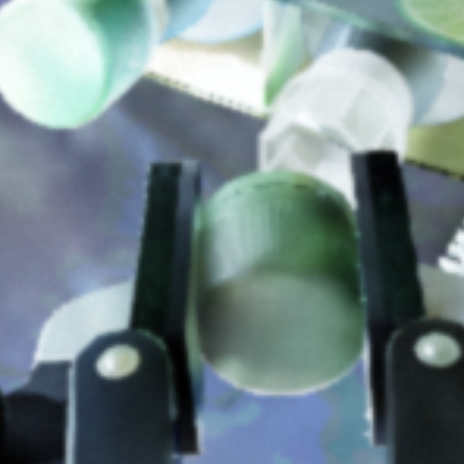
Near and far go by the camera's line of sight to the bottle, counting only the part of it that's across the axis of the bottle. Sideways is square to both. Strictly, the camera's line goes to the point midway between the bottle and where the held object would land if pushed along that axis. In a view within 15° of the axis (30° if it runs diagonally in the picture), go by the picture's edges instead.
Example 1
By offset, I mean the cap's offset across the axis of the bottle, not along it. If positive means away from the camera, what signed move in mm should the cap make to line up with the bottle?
-2.6 mm
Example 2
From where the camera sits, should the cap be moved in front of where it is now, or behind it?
in front
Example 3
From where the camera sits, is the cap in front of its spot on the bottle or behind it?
behind
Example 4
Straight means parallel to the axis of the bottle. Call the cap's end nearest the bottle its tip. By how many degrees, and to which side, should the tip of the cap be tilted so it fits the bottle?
22° to the right
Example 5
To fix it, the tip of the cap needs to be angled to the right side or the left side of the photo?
It needs to be angled to the right side.
